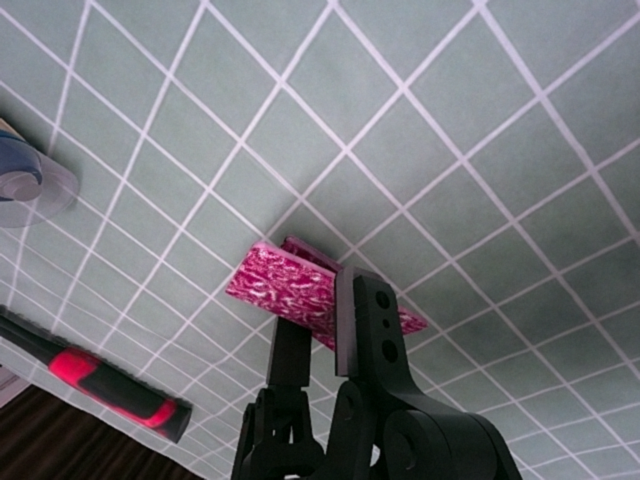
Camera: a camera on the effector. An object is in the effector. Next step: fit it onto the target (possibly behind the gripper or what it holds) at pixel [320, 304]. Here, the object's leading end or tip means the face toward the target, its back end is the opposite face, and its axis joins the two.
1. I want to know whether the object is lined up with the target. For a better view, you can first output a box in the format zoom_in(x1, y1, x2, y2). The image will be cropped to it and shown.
zoom_in(230, 60, 560, 390)
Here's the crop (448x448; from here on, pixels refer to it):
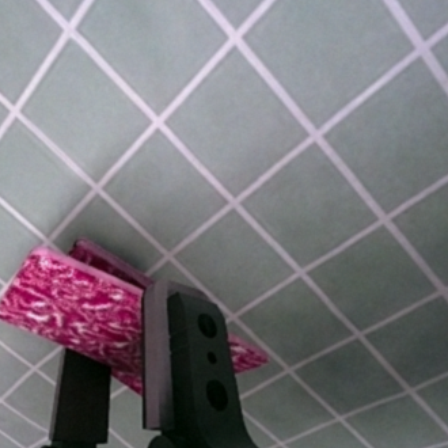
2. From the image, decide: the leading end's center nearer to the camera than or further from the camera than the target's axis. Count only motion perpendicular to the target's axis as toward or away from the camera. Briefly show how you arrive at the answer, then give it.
Leading end at (123, 330), target at (122, 332)
Gap along the axis ≈ 30.6 mm
Pushed straight on, it lands at (132, 286)
Its miss has a component of 46.5 px nearer to the camera
Scale that way ≈ 1.67 px/mm
Offset = 46.5 / 1.67 = 27.8 mm
=> Nearer
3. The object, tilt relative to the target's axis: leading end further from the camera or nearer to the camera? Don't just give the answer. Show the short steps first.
Leading end at (123, 330)
10 mm back along its center line: (118, 356)
If it were straight, that would be at (119, 349)
The difference has a component of 8.6 px further from the camera
At about 2.14 px/mm, that's 8.6 / 2.14 = 4.0 mm
Its back end leans asin(4.0 / 10) = 24° that way, so its leading end points nearer to the camera
=> Nearer
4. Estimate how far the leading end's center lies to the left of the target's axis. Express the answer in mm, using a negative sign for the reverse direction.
-0.2
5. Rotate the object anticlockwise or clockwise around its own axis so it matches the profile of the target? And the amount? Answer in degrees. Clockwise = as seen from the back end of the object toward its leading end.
Clockwise, 1 degree
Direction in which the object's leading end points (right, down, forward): [0.19, -0.73, 0.65]
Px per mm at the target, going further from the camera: 1.5
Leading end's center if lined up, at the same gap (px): (112, 381)
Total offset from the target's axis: 27.9 mm
